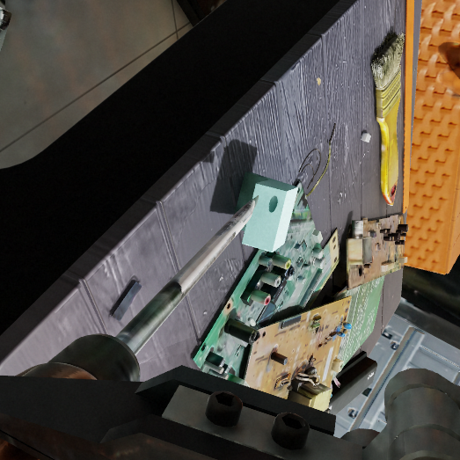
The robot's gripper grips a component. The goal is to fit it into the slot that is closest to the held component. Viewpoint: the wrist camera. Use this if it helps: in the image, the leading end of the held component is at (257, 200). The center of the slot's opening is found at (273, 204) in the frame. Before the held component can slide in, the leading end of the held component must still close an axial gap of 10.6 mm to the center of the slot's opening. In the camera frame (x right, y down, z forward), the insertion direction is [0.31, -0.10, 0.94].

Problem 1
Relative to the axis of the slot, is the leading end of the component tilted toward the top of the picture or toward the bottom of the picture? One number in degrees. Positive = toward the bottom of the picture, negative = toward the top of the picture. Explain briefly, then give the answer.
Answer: Leading end at (257, 200)
50 mm back along its center line: (239, 219)
If it were straight, that would be at (232, 209)
The difference has a component of 10.4 px toward the bottom of the picture
At about 2.1 px/mm, that's 10.4 / 2.1 = 5.0 mm
Its rear end leans asin(5.0 / 50) = 6° that way, so its leading end points toward the top of the picture
=> -6
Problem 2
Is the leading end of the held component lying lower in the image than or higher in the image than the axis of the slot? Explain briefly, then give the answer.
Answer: Leading end at (257, 200), slot at (273, 204)
Gap along the axis ≈ 10.6 mm
Pushed straight in, it lands at (261, 198)
Its miss has a component of 5.1 px toward the top of the picture
Scale that way ≈ 1.78 px/mm
Offset = 5.1 / 1.78 = 2.9 mm
=> higher
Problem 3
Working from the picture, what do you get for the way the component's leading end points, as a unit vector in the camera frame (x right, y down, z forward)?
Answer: [0.24, -0.20, 0.95]
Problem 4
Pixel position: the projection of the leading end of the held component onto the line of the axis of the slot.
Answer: (269, 205)
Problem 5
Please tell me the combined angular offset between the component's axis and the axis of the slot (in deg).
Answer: 7°
